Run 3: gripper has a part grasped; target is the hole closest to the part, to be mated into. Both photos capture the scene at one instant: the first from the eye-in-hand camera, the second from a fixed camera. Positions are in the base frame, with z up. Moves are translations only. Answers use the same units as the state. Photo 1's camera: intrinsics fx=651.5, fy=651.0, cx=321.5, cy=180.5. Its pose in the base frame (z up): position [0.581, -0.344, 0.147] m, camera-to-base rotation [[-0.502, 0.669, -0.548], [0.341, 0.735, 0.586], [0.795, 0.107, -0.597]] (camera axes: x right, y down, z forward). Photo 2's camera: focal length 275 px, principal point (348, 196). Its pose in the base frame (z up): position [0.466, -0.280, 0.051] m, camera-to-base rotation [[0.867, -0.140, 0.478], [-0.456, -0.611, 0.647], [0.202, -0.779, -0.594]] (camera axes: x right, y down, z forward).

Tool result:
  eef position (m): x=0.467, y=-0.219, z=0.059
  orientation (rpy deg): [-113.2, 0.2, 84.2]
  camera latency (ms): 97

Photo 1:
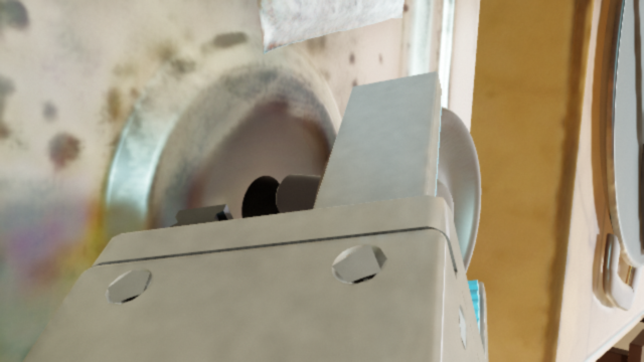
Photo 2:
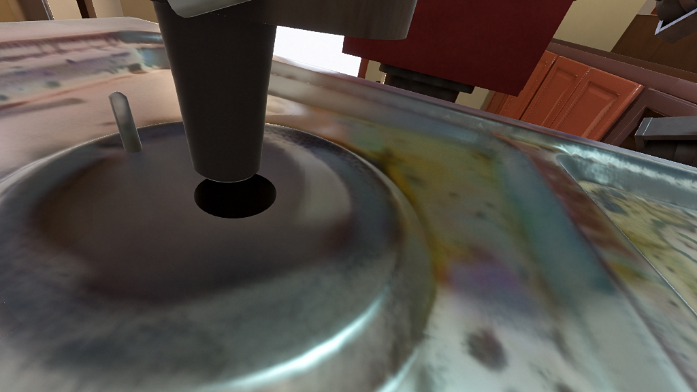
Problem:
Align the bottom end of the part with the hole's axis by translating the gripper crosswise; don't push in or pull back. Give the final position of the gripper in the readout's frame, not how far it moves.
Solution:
x=0.469, y=-0.214, z=0.059
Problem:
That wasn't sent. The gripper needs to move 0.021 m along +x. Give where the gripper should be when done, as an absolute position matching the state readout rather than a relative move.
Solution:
x=0.488, y=-0.219, z=0.059
